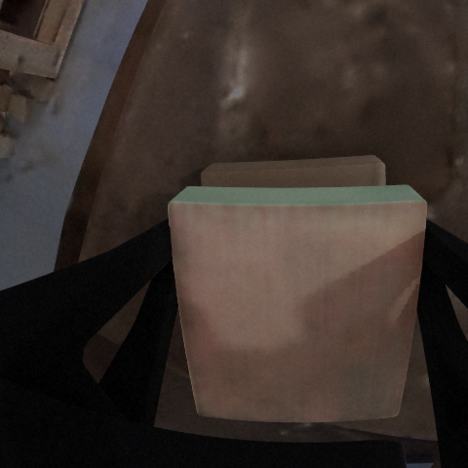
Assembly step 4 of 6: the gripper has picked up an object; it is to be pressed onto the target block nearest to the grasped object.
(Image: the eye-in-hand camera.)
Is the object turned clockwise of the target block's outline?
Yes.

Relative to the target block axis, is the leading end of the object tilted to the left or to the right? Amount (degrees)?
0°

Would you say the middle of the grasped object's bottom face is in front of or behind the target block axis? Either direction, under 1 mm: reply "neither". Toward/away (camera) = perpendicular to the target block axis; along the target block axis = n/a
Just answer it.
neither

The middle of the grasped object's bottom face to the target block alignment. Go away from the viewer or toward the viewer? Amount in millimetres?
toward, 0.7 mm

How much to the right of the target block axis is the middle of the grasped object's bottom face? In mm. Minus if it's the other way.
0.4

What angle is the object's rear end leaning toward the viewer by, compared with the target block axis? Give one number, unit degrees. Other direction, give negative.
-1
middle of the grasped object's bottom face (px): (298, 305)
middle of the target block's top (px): (297, 270)
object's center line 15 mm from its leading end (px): (297, 331)
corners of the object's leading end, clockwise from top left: (184, 185), (411, 183), (390, 386), (207, 386)
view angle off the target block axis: 27°
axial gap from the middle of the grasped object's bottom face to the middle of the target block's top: 26.2 mm
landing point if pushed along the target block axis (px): (298, 271)
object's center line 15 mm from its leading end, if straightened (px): (297, 331)
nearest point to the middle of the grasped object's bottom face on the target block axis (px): (296, 304)
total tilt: 1°
